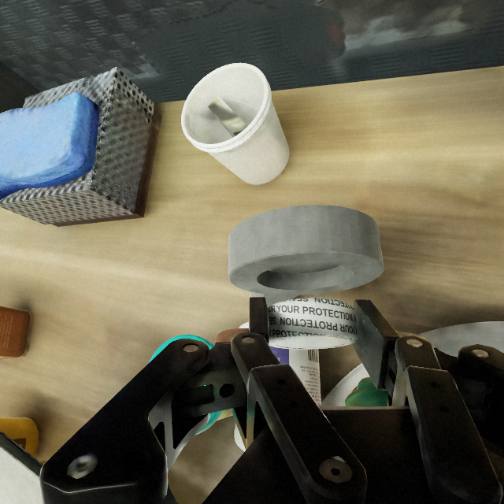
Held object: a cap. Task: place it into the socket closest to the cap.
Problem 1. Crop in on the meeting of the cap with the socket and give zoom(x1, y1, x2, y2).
zoom(250, 210, 430, 390)
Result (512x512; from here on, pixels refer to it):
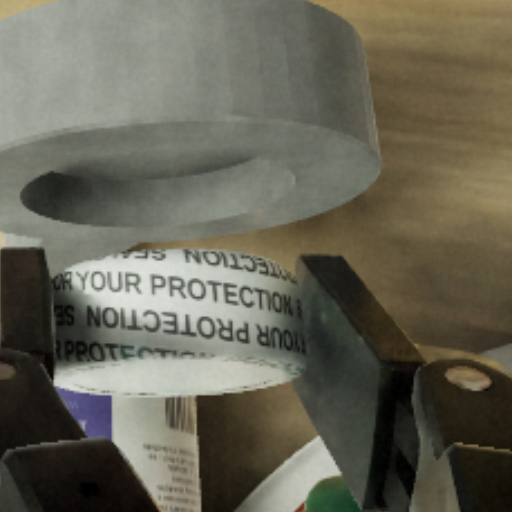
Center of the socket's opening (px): (155, 193)
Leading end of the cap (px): (167, 279)
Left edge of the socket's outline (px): (21, 201)
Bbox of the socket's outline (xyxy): [20, 151, 294, 227]
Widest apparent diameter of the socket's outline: 276 px
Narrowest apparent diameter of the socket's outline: 75 px
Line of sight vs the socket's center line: 74°
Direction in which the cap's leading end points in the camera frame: [-0.01, -0.92, 0.39]
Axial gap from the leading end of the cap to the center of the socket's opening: 15.8 mm
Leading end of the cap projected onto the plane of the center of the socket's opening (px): (160, 182)

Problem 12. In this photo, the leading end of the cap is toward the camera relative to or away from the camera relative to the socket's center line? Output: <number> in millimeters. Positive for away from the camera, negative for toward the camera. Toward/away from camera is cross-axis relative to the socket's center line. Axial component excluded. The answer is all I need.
-6.1

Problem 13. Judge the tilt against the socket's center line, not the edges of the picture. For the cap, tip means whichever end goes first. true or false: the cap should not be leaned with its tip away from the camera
true

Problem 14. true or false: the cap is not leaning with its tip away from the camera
false
